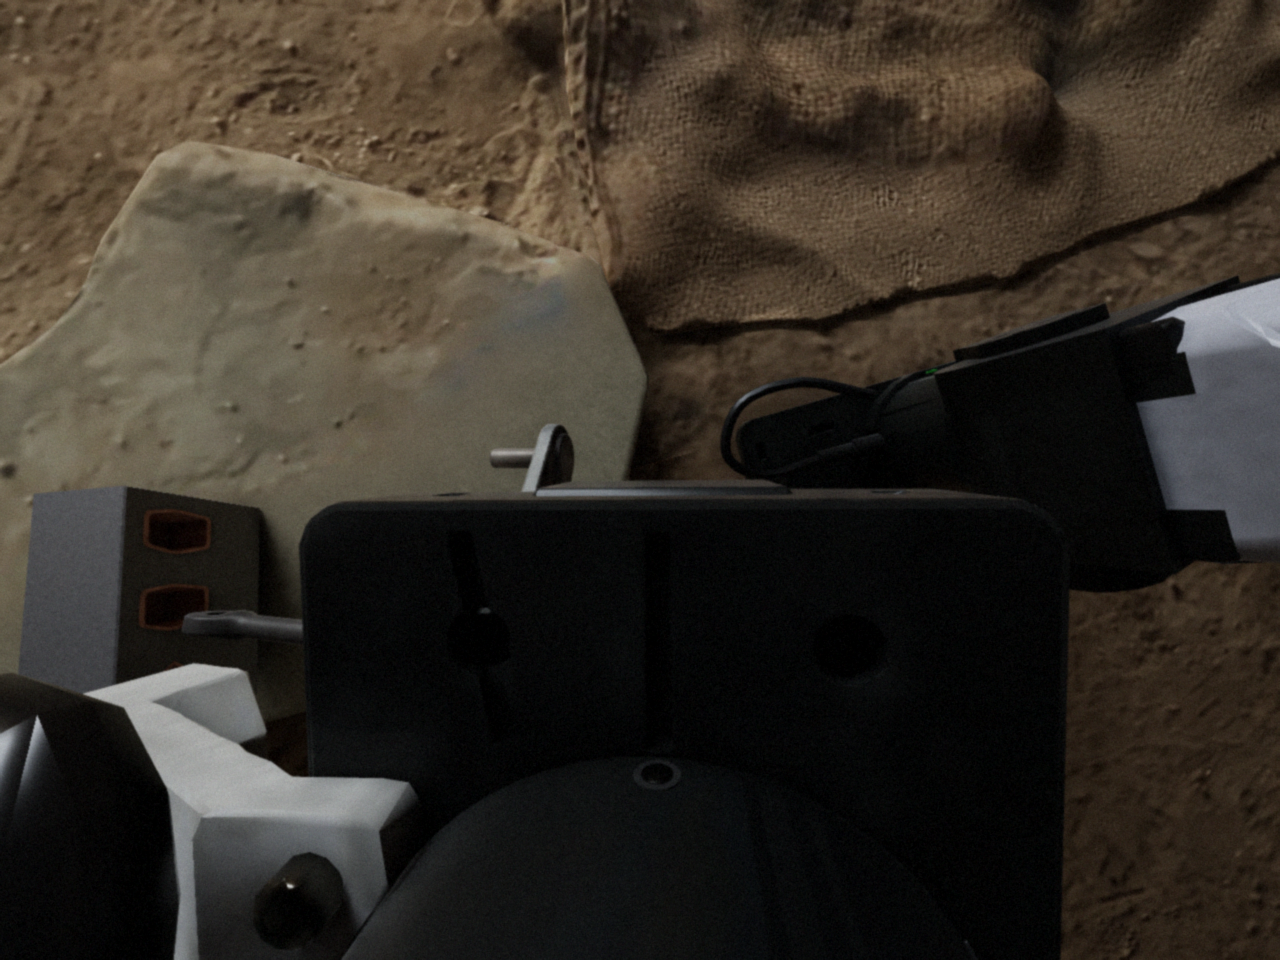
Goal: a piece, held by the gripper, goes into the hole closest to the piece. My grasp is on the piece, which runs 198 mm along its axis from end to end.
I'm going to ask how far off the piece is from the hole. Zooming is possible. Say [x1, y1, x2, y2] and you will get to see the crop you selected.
[30, 460, 340, 770]
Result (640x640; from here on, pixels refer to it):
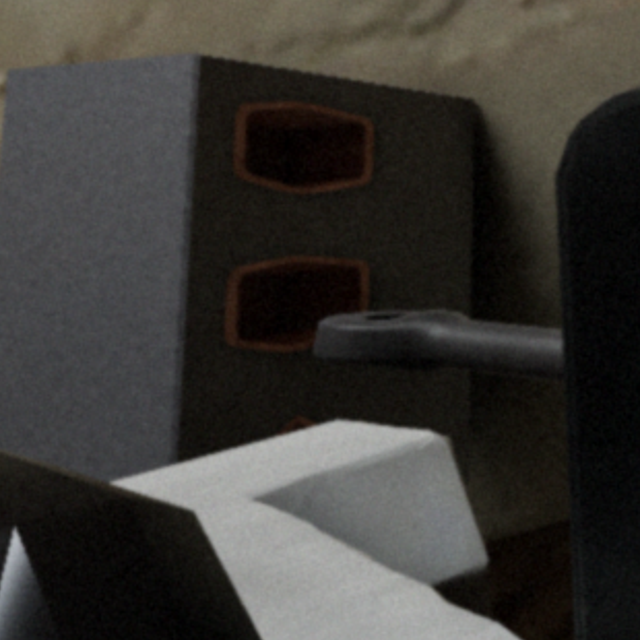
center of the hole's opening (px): (303, 302)
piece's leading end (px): (344, 332)
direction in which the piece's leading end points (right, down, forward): [-0.99, -0.01, 0.17]
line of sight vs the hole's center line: 52°
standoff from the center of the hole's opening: 10.6 mm
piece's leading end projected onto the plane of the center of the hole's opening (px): (273, 339)

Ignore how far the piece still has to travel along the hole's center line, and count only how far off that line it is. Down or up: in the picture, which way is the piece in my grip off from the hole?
down

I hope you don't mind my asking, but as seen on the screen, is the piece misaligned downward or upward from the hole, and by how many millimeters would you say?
Downward, 5.4 mm

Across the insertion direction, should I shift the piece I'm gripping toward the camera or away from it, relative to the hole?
I should shift it away from the camera.

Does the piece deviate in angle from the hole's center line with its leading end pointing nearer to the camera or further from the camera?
further

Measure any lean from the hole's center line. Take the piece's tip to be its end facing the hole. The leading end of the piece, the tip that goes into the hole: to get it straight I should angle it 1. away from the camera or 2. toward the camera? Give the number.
2

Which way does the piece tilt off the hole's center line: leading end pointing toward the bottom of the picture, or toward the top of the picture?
up

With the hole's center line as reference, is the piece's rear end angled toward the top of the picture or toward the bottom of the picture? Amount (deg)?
8° down
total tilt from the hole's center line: 15°
